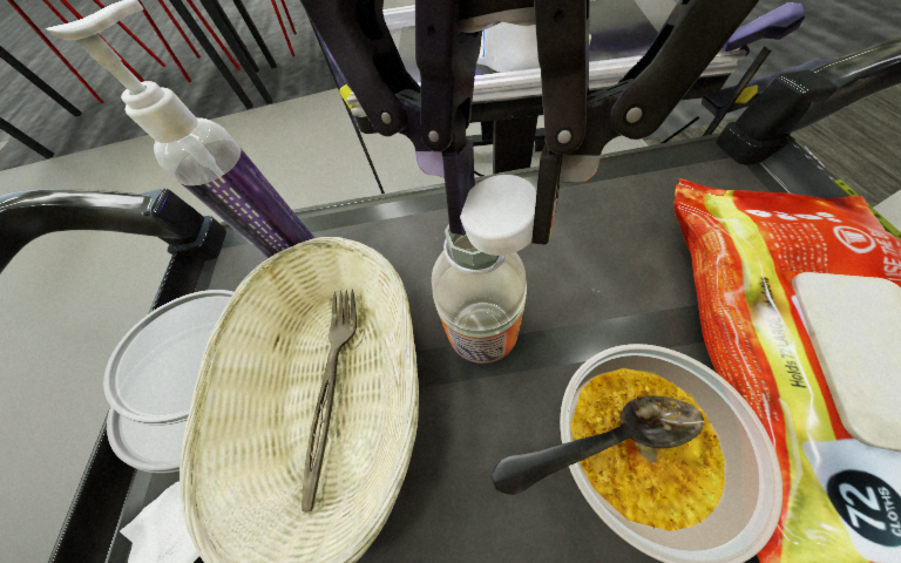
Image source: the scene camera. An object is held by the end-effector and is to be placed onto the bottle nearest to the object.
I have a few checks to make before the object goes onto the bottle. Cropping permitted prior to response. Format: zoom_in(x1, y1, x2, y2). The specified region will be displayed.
zoom_in(430, 130, 630, 330)
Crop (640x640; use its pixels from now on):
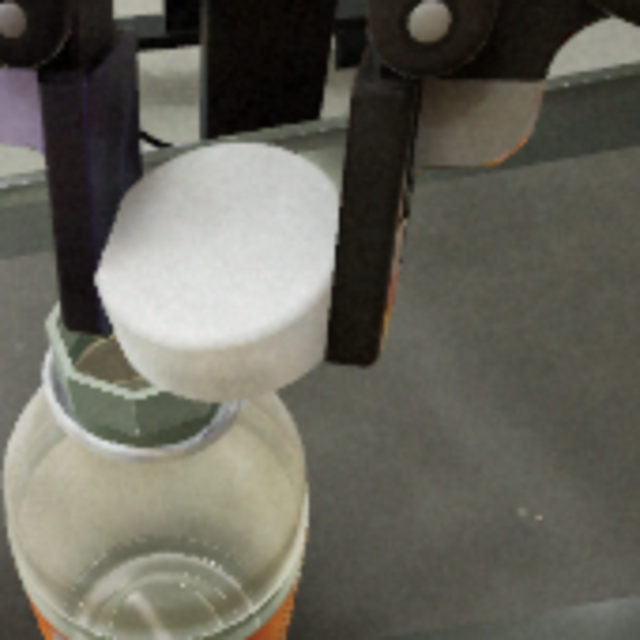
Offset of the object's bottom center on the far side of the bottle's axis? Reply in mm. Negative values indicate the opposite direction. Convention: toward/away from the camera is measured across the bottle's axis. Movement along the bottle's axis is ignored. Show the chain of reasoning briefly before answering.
Bottom at (230, 299), bottle at (139, 320)
Gap along the axis ≈ 5.4 mm
Pushed straight on, it lands at (228, 323)
Its miss has a component of 4.3 px toward the camera
Scale that way ≈ 5.29 px/mm
Offset = 4.3 / 5.29 = 0.8 mm
Answer: -0.8
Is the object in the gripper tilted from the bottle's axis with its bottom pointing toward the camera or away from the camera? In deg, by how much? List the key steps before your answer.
Bottom at (230, 299)
10 mm back along its center line: (219, 256)
If it were straight, that would be at (233, 251)
The difference has a component of 3.7 px toward the camera
At about 5.63 px/mm, that's 3.7 / 5.63 = 0.7 mm
Its upper end leans asin(0.7 / 10) = 4° that way, so its bottom points away from the camera
Answer: away, 4 degrees
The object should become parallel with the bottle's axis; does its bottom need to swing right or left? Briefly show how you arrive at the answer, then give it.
Bottom at (230, 299)
10 mm back along its center line: (219, 256)
If it were straight, that would be at (233, 251)
The difference has a component of 13.5 px left
At about 7.49 px/mm, that's 13.5 / 7.49 = 1.8 mm
Its upper end leans asin(1.8 / 10) = 10° that way, so its bottom points right
Answer: left
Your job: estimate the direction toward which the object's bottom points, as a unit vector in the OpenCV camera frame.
[0.29, 0.41, 0.86]
